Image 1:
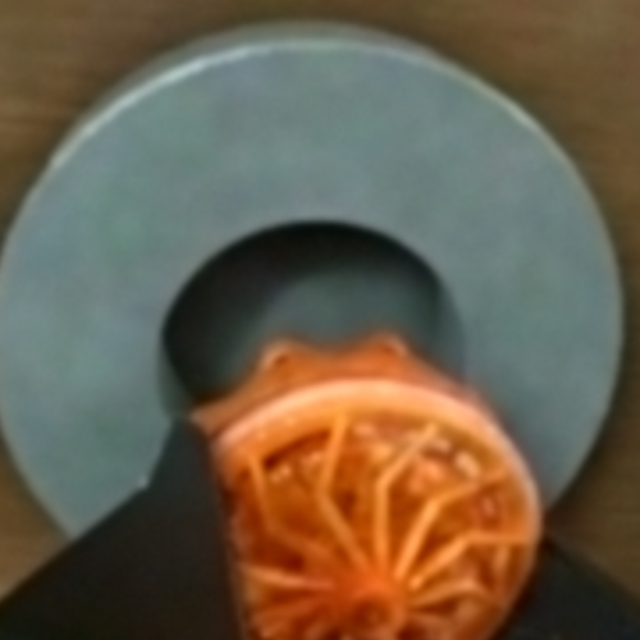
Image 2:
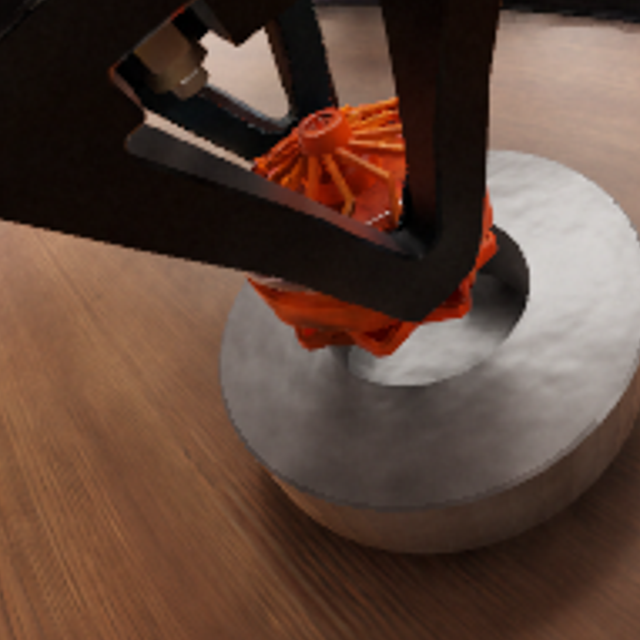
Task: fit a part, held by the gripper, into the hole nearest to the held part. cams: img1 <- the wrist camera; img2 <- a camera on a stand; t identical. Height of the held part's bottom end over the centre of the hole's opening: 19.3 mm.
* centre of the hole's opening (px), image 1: [313, 370]
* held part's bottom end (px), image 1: [337, 476]
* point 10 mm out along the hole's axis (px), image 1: [319, 397]
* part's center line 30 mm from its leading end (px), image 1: [365, 589]
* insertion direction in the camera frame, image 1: [-0.15, -0.34, 0.93]
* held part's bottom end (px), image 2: [381, 264]
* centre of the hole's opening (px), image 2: [421, 291]
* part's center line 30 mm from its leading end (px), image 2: [332, 149]
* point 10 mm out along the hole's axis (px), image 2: [410, 262]
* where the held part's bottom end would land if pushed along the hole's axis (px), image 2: [405, 321]
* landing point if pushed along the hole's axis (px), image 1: [324, 417]
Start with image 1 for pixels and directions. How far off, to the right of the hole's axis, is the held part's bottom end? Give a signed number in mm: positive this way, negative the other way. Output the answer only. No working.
0.0
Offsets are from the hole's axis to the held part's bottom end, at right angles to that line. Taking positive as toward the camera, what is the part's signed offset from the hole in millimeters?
-9.4 mm
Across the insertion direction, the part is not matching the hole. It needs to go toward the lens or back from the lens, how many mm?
Toward the lens, 9.4 mm.
